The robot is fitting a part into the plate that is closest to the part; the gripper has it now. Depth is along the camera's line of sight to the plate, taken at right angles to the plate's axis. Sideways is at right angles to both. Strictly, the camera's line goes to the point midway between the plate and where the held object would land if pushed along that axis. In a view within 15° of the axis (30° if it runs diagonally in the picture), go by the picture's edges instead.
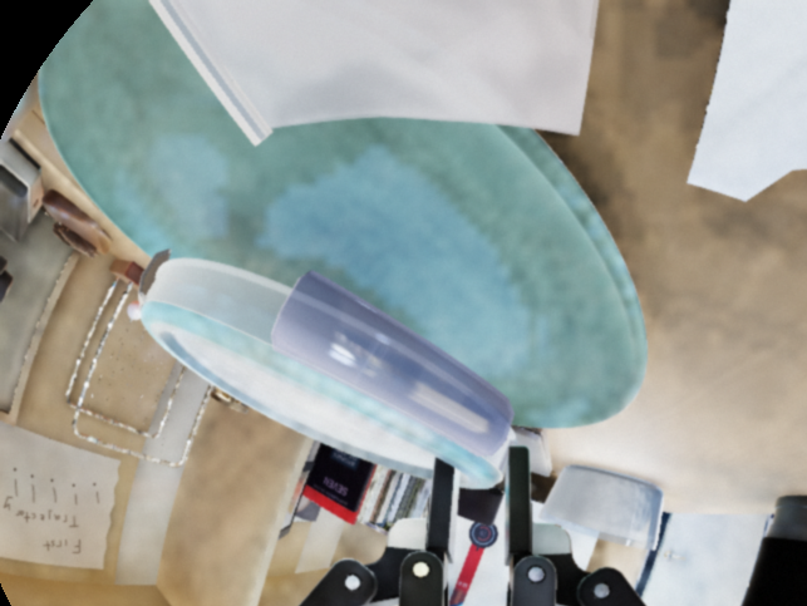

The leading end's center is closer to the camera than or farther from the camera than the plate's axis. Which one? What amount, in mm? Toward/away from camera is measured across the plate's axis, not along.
Can't tell exactly from this view: somewhere between 2.0 mm farther and 13.0 mm farther. A closer look or another angle would help.
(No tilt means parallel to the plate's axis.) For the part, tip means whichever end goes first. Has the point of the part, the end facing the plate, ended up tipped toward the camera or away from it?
Away from it
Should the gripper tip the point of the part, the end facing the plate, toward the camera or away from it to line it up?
Toward the camera
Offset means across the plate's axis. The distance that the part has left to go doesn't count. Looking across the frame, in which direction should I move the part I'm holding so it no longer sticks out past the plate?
To the left.
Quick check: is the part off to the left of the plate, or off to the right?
It's off to the right.
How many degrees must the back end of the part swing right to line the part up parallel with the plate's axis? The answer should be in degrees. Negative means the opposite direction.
1
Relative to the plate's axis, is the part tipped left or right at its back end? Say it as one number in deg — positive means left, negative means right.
1
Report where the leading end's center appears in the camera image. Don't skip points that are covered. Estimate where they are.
(325, 377)
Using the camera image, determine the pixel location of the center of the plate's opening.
(291, 304)
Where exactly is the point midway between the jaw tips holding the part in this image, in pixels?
(482, 457)
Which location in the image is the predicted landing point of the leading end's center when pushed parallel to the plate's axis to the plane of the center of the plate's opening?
(345, 337)
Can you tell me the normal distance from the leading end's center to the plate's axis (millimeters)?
28.2 mm
